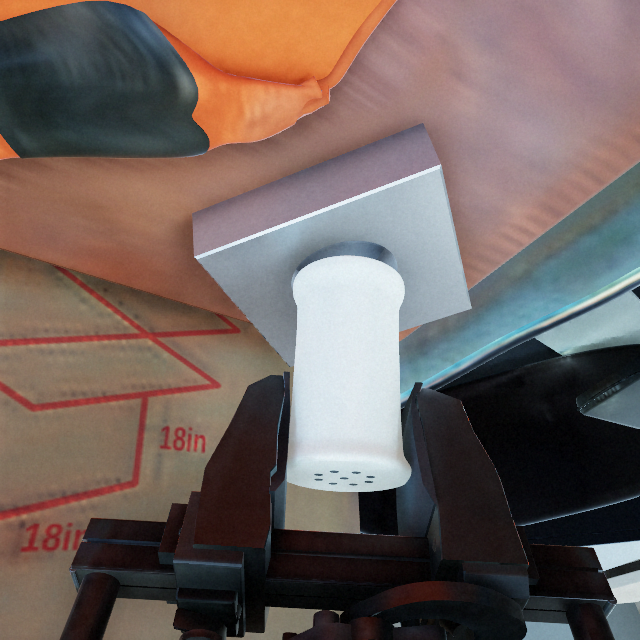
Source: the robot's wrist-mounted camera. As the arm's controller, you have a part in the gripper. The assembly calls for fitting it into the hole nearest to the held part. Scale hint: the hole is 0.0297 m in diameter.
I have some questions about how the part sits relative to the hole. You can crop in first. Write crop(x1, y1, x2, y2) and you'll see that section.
crop(150, 150, 520, 520)
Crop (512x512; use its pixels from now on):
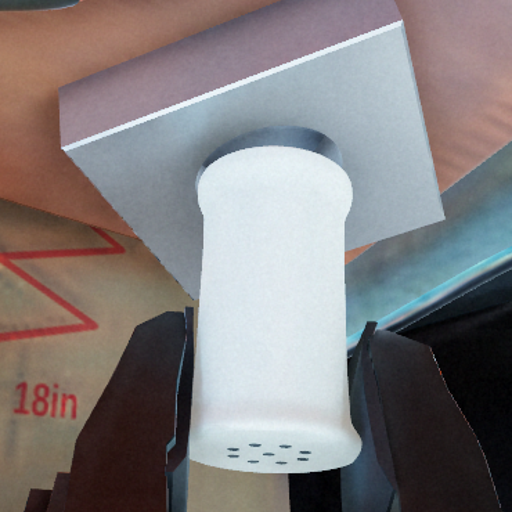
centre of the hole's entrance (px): (269, 177)
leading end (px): (274, 188)
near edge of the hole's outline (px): (257, 128)
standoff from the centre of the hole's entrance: 7.7 mm
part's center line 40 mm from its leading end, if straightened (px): (321, 383)
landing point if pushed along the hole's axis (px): (267, 157)
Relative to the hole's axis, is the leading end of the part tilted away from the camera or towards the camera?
towards
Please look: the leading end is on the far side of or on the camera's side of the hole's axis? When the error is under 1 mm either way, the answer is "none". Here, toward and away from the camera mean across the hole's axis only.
camera's side
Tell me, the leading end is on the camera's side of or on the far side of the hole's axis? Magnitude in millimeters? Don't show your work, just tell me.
camera's side, 6.2 mm
